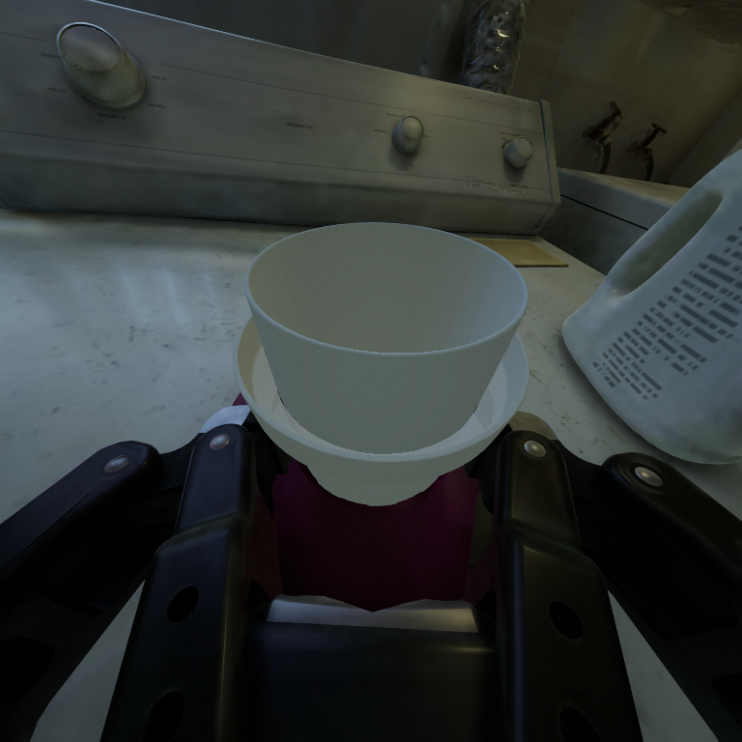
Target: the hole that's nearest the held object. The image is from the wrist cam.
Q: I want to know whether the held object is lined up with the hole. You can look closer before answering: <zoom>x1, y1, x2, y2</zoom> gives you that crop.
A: <zoom>150, 210, 580, 640</zoom>
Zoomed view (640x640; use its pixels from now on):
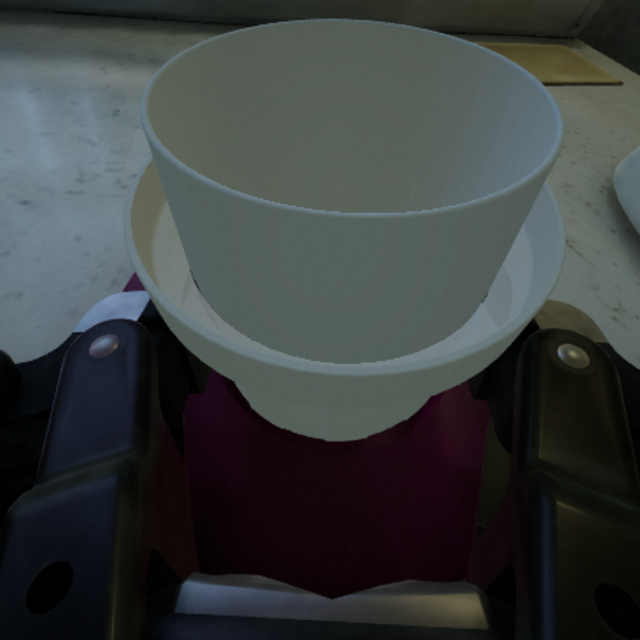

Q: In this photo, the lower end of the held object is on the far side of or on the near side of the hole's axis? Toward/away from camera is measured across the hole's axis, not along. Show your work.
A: Lower end at (334, 324), hole at (335, 320)
Gap along the axis ≈ 4.7 mm
Pushed straight in, it lands at (332, 333)
Its miss has a component of 14.1 px to the near side
Scale that way ≈ 3.11 px/mm
Offset = 14.1 / 3.11 = 4.5 mm
=> near side

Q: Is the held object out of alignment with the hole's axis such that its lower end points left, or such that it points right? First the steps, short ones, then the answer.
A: Lower end at (334, 324)
50 mm back along its center line: (345, 167)
If it were straight, that would be at (372, 169)
The difference has a component of 26.4 px left
At about 5.79 px/mm, that's 26.4 / 5.79 = 4.6 mm
Its top leans asin(4.6 / 50) = 5° that way, so its lower end points right
=> right

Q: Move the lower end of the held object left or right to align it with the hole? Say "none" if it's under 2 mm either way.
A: none

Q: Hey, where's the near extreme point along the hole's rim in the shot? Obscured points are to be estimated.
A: (304, 445)

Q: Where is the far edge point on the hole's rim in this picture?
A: (355, 239)

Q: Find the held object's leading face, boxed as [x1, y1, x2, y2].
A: [223, 245, 445, 442]

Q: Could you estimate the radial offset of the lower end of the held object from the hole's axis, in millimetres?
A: 4.5 mm
